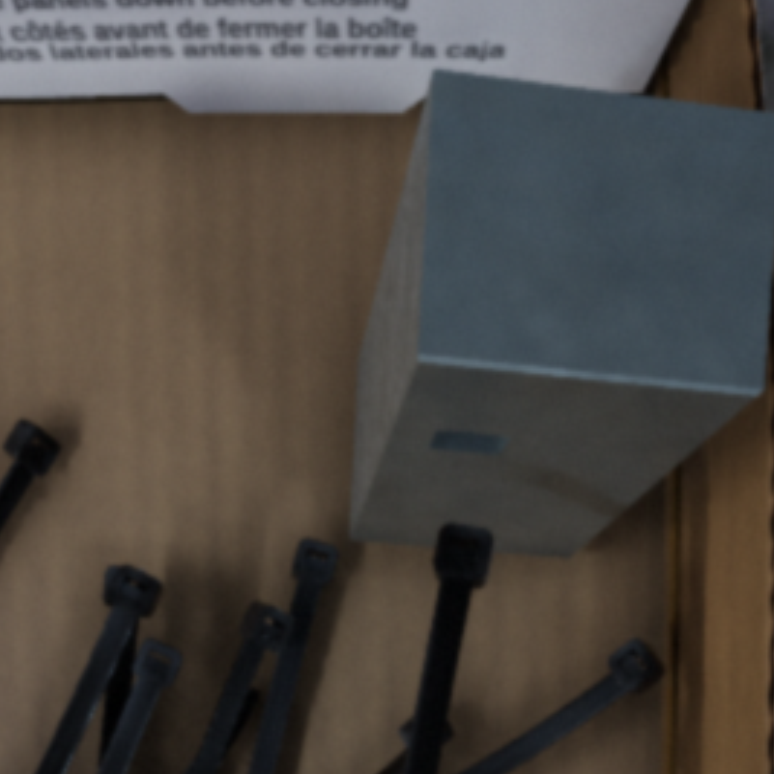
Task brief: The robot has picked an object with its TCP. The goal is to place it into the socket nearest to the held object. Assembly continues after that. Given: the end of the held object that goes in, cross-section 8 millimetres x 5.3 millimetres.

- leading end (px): [466, 527]
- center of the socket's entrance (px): [469, 442]
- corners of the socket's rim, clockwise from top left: [437, 429], [511, 436], [499, 455], [428, 448]
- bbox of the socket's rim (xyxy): [428, 429, 511, 455]
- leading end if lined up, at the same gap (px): [464, 527]
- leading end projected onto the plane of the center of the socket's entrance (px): [471, 442]

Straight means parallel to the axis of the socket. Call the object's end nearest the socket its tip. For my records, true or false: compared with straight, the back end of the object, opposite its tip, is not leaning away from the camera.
True

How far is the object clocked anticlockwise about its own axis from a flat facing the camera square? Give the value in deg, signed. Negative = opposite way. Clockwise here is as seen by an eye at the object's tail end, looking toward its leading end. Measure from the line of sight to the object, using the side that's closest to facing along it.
+4

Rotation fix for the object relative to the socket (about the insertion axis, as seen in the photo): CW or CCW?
CW

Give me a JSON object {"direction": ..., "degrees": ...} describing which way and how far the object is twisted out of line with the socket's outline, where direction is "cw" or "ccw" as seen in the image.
{"direction": "ccw", "degrees": 14}
